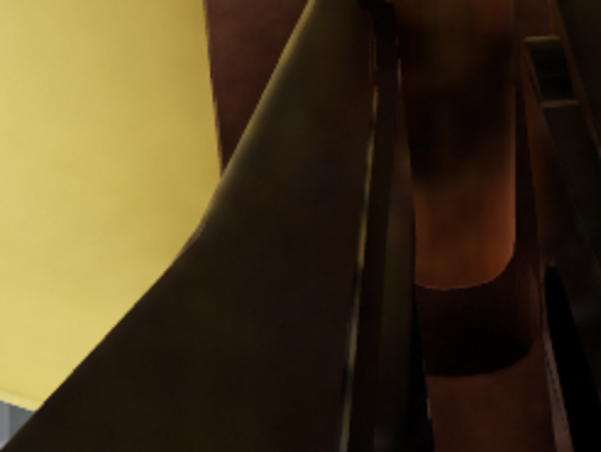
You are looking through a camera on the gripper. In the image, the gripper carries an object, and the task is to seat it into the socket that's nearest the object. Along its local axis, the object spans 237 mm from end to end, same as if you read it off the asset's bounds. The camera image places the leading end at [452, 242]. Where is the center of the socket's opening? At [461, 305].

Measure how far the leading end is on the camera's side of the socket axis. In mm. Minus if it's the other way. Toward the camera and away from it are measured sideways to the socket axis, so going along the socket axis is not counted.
-2.5

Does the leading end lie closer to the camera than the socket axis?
no

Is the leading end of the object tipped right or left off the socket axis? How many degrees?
left, 1 deg

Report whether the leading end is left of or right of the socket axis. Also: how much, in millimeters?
left, 0.1 mm
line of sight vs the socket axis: 27 deg
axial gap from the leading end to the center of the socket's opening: 3.1 mm
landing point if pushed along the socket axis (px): [455, 268]
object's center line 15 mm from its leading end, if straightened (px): [440, 106]
